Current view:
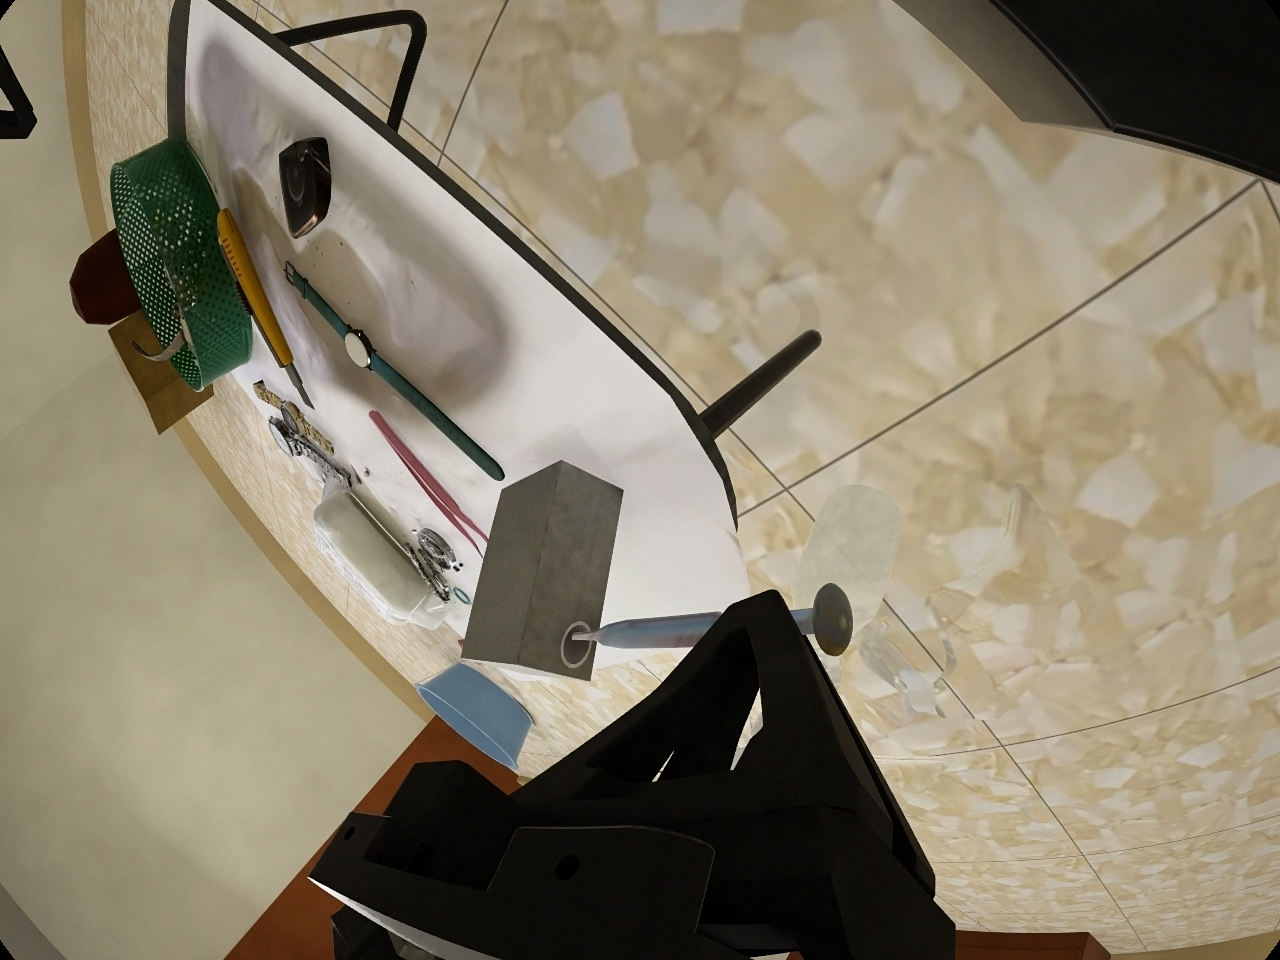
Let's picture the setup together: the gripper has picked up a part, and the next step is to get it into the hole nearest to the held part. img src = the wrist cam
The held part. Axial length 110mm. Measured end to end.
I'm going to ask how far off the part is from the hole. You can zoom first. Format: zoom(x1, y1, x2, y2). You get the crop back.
zoom(540, 580, 640, 680)
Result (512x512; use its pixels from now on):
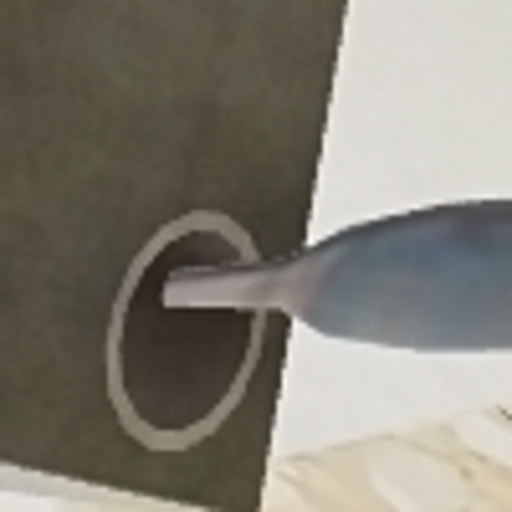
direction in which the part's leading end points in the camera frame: [-0.63, 0.24, 0.74]

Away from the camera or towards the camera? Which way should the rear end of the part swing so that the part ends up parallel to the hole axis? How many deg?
1° away
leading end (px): (169, 287)

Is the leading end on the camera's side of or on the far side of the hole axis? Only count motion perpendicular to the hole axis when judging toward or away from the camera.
camera's side

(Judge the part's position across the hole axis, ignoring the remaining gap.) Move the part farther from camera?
Yes

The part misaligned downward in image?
No
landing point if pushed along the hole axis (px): (168, 287)
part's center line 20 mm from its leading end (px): (330, 284)
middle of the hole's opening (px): (187, 330)
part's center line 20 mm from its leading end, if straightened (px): (335, 285)
